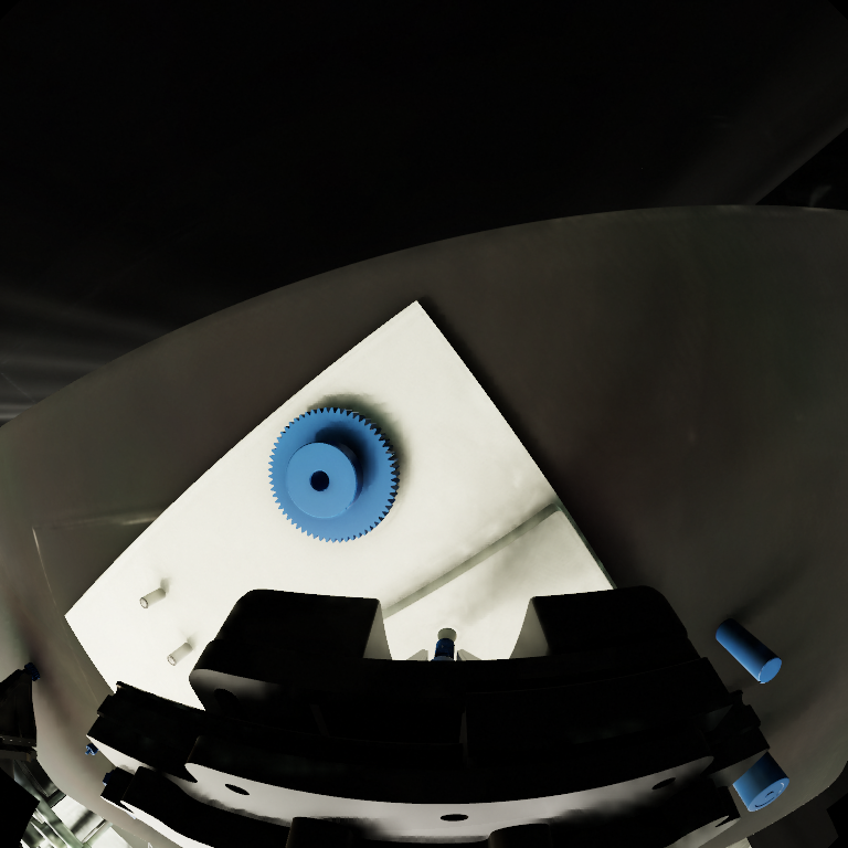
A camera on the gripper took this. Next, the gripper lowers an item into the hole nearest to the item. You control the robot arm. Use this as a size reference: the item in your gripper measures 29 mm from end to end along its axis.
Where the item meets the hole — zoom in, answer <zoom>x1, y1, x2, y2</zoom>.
<zoom>370, 580, 490, 700</zoom>
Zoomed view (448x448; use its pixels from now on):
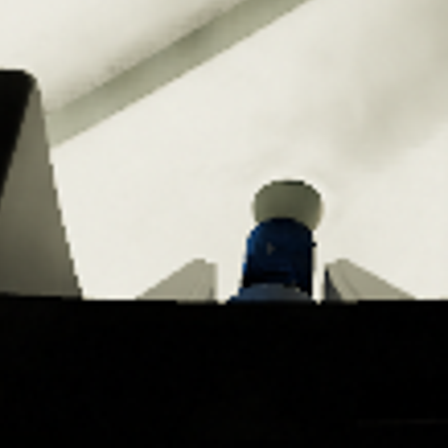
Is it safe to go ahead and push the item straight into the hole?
No. Tilt the item's back end 5 degrees further from the camera, pivoting on its leading end. Shift the item 2.3 mm further from the camera. Then push it straight in.
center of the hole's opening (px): (288, 209)
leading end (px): (281, 244)
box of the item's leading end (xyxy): [246, 215, 316, 273]
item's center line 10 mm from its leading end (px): (276, 285)
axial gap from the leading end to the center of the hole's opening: 12.1 mm
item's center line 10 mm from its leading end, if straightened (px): (274, 290)
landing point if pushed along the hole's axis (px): (287, 194)
